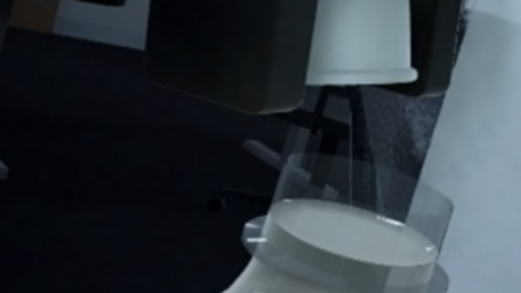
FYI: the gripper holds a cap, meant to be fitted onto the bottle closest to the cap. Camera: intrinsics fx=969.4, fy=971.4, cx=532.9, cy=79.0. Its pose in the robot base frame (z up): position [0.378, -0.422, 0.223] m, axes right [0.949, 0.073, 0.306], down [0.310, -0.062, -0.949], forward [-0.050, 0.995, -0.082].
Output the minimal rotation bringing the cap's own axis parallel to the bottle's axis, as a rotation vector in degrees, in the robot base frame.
[1, 17, 0]
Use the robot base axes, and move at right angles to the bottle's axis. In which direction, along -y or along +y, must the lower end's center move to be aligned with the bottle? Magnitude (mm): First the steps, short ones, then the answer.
Move right ≈ 11.9 mm, along [0.98, 0.22, 0.00]
Move to the far side ≈ 3.4 mm, along [-0.22, 0.98, 0.00]
y: 11.9 × 0.22 + 3.4 × 0.98 = 5.9 mm
Answer: 5.9 mm +y
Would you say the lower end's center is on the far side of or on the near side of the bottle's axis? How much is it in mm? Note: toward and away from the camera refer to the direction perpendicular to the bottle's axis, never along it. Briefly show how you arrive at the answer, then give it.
Lower end at x=312, y=79, bottle at x=355, y=230
Gap along the axis ≈ 20.0 mm
Pushed straight on, it lands at x=271, y=215
Its miss has a component of 6.9 px to the near side
Scale that way ≈ 2.01 px/mm
Offset = 6.9 / 2.01 = 3.4 mm
Answer: 3.4 mm to the near side
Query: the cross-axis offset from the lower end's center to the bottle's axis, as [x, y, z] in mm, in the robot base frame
[10.9, 6.0, 0.0]
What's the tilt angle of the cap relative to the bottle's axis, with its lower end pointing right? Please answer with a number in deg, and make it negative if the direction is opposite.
+16
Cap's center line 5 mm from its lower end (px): x=312, y=43
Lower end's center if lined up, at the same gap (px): x=395, y=100
